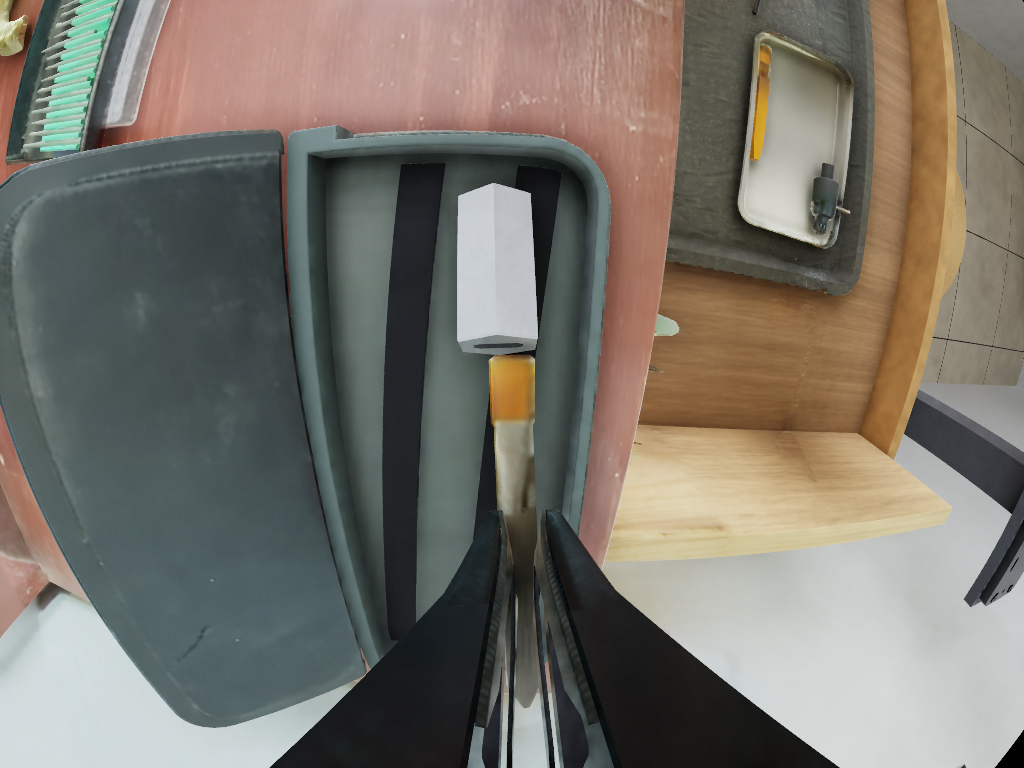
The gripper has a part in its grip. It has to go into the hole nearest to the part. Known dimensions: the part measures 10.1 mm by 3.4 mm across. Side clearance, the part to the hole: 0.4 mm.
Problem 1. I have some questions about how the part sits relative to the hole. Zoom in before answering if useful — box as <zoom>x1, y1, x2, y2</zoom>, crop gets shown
<zoom>400, 300, 610, 510</zoom>
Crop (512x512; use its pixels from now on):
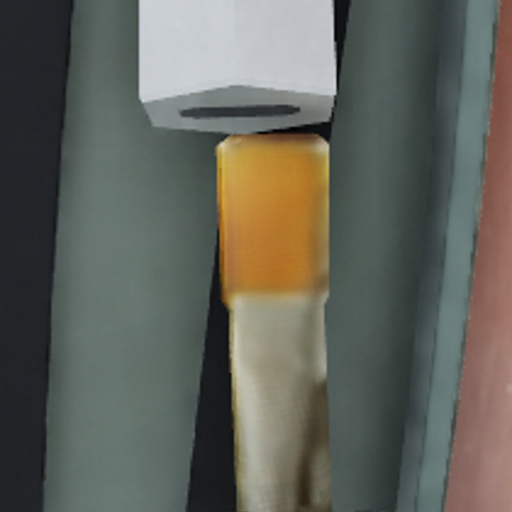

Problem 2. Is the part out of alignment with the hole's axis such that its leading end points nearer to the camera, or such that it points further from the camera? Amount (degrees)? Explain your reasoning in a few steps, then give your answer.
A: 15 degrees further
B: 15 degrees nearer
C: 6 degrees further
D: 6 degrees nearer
If it were straight, the part would be seen about 78° from end-on
It's seen about 84° from end-on
Its rear end leans 84 - 78 = 6° further from the camera, so its leading end points nearer to the camera
Final answer: D

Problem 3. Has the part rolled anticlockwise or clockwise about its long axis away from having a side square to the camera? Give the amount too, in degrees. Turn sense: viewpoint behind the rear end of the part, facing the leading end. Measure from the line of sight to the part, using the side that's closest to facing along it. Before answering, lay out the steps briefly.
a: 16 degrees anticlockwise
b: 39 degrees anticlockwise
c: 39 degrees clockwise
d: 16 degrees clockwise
Across its leading end, its midline runs from (218, 136) to (325, 135)
Square to the camera, that would run from (216, 138) to (328, 133)
So it's rolled about 16° clockwise
Final answer: d

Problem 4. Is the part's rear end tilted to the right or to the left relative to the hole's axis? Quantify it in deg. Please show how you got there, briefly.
Leading end at (272, 135)
30 mm back along its center line: (285, 467)
If it were straight, that would be at (283, 472)
The difference has a component of 2.5 px to the right
At about 11.24 px/mm, that's 2.5 / 11.24 = 0.2 mm
Its rear end leans asin(0.2 / 30) = 0° that way
Final answer: 0 degrees

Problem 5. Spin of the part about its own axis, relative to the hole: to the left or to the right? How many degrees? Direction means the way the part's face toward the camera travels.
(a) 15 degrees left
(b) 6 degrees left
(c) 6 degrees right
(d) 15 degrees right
d

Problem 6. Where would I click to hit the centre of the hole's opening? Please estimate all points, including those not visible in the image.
(239, 111)

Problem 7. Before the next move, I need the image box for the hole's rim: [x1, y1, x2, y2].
[178, 105, 300, 118]

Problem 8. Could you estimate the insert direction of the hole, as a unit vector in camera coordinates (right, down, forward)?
[-0.03, -0.99, 0.15]

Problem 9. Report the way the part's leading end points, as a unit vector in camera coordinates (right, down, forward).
[-0.04, -1.00, 0.05]

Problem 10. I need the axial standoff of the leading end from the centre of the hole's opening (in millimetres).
2.2

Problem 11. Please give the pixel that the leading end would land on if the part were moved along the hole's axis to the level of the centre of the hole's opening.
(271, 112)

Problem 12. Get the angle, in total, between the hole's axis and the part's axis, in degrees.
6
